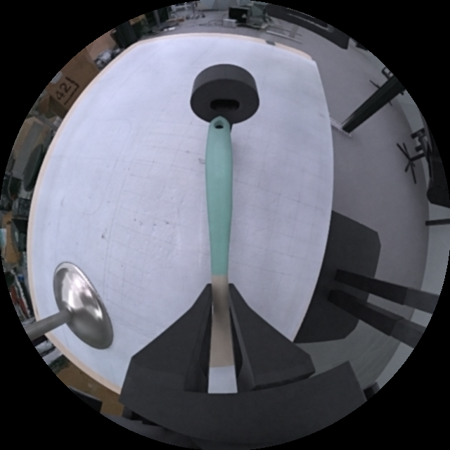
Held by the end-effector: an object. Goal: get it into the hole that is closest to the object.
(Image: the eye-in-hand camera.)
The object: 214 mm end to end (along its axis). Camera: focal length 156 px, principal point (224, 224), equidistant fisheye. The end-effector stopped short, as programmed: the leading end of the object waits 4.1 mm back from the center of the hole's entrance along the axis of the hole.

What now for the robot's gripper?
Swing the object's tail end 7 degrees toward the viewer, pivoting on its leading end. Shift the object 0.35 cm to the right and 1.02 cm toward the viewer. Then push it straight in.

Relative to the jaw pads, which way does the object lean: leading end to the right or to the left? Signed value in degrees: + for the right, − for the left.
0

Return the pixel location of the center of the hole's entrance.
(224, 105)

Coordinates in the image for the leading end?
(219, 118)

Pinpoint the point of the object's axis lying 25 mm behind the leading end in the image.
(219, 147)

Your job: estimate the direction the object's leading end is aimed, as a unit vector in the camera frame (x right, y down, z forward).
[-0.01, -1.00, -0.06]

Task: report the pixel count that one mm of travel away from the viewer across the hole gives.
1.0

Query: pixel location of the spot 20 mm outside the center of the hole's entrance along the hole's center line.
(225, 125)

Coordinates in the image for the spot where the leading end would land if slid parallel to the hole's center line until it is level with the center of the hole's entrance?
(219, 114)
